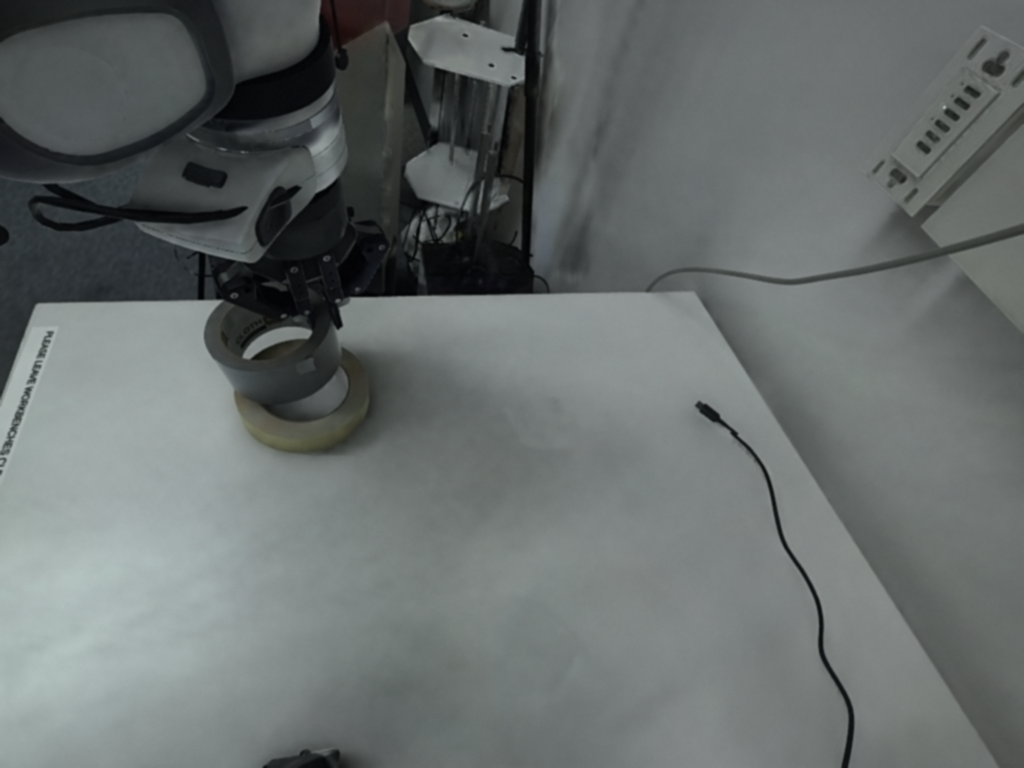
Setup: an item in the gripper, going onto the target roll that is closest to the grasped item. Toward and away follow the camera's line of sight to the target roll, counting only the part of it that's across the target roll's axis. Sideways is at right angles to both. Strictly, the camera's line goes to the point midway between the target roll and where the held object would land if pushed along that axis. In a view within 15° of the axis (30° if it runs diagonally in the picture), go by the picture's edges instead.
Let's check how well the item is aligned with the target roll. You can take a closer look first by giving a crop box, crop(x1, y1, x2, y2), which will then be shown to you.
crop(160, 220, 440, 500)
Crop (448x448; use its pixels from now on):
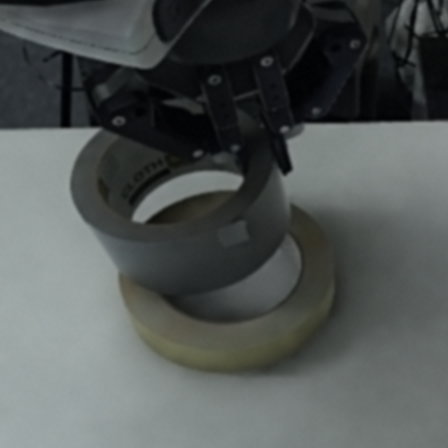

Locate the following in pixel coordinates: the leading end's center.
[200, 221]

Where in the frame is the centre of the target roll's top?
[230, 264]

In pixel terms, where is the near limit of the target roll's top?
[246, 348]

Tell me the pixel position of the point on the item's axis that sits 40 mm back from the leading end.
[179, 177]

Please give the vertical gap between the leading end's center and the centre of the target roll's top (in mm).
7.9 mm

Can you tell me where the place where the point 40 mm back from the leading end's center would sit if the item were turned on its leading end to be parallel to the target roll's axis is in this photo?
[191, 174]

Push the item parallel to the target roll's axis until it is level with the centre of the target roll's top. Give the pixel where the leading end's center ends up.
[202, 229]

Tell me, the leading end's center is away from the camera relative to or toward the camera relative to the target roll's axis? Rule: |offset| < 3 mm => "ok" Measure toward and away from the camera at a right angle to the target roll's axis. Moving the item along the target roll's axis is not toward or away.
away

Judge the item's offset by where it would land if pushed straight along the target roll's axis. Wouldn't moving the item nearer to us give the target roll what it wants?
Yes

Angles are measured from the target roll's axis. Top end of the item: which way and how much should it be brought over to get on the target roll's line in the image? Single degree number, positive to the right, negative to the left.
9°

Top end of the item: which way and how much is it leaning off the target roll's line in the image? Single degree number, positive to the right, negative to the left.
-9°

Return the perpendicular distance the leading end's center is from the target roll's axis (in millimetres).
31.0 mm
